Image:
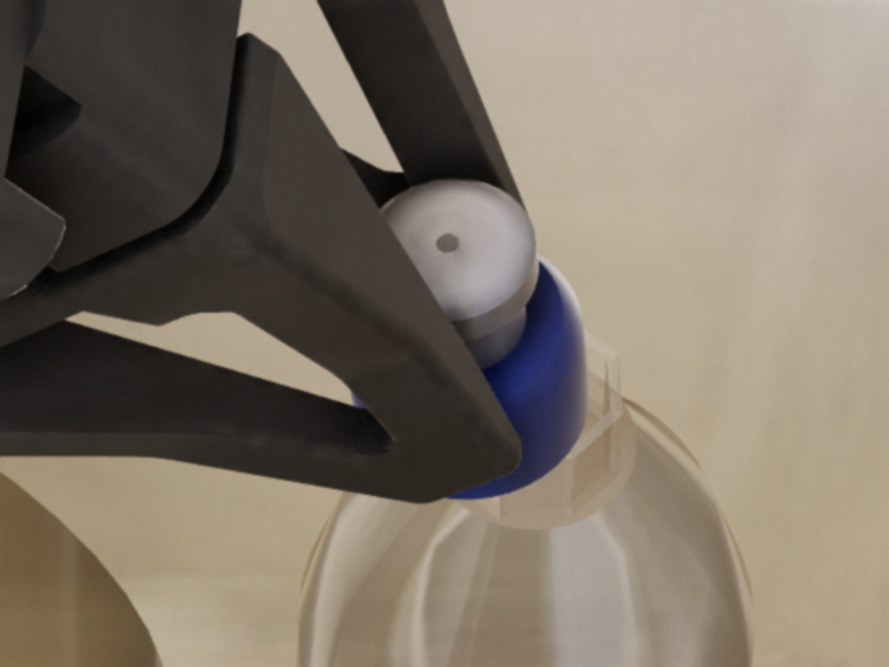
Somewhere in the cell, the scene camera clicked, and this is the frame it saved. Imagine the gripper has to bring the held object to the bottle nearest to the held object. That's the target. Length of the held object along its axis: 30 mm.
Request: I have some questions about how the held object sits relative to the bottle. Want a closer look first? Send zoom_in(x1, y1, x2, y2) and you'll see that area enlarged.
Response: zoom_in(240, 200, 700, 660)
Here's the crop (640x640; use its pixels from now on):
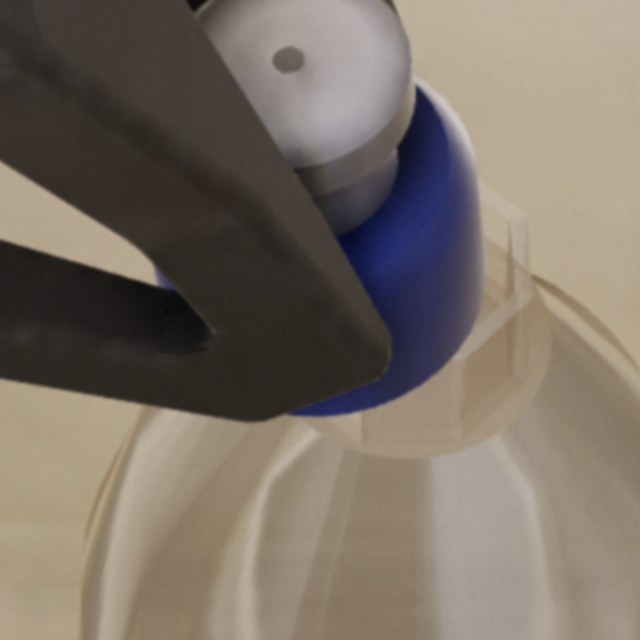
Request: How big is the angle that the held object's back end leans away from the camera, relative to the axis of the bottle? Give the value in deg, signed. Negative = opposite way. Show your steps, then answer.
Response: Leading end at [323, 276]
30 mm back along its center line: [288, 60]
If it were straight, that would be at [324, 52]
The difference has a component of 7.7 px nearer to the camera
At about 10.67 px/mm, that's 7.7 / 10.67 = 0.7 mm
Its back end leans asin(0.7 / 30) = 1° that way, so its leading end points further from the camera
Answer: -1
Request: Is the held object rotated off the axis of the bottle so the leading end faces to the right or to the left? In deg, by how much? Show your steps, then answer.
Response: Leading end at [323, 276]
30 mm back along its center line: [288, 60]
If it were straight, that would be at [324, 52]
The difference has a component of 36.1 px to the left
At about 13.32 px/mm, that's 36.1 / 13.32 = 2.7 mm
Its back end leans asin(2.7 / 30) = 5° that way, so its leading end points to the right
Answer: 5 deg right
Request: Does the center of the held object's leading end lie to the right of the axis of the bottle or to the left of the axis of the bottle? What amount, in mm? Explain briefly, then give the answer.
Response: Leading end at [323, 276], bottle at [409, 259]
Gap along the axis ≈ 3.3 mm
Pushed straight on, it lands at [322, 298]
Its miss has a component of 85.4 px to the left
Scale that way ≈ 12.32 px/mm
Offset = 85.4 / 12.32 = 6.9 mm
Answer: 6.9 mm left
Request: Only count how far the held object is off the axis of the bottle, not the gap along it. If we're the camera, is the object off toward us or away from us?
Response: toward us
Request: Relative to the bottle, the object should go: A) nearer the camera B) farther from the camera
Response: B
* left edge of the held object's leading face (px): [160, 280]
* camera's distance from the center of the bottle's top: 37.7 cm
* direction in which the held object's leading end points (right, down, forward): [0.09, 0.56, 0.83]
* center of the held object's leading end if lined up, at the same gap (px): [409, 236]
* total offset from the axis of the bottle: 8.0 mm
